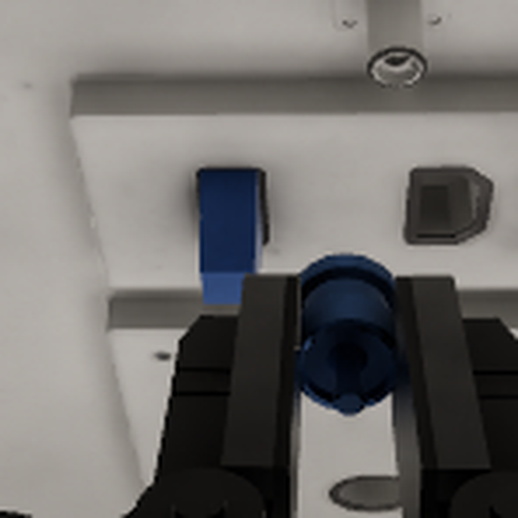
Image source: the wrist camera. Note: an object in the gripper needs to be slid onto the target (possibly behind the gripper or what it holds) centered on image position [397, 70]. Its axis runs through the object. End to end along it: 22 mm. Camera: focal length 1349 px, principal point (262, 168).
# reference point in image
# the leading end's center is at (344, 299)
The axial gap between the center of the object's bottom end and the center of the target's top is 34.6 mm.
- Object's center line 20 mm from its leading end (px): (347, 392)
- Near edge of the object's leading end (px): (341, 250)
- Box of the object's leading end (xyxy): [288, 251, 400, 345]
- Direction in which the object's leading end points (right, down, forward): [0.04, -0.45, 0.89]
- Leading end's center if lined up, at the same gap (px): (409, 277)
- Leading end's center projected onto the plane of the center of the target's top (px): (340, 93)

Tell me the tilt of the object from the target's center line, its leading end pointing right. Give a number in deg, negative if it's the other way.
-1

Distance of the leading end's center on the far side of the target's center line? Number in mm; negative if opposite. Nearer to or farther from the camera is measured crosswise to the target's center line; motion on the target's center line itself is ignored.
4.6

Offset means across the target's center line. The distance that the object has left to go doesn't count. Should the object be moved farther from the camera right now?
No

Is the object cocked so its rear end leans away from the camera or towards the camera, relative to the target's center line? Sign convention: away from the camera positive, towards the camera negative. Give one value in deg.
-26
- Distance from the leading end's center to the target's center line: 9.4 mm
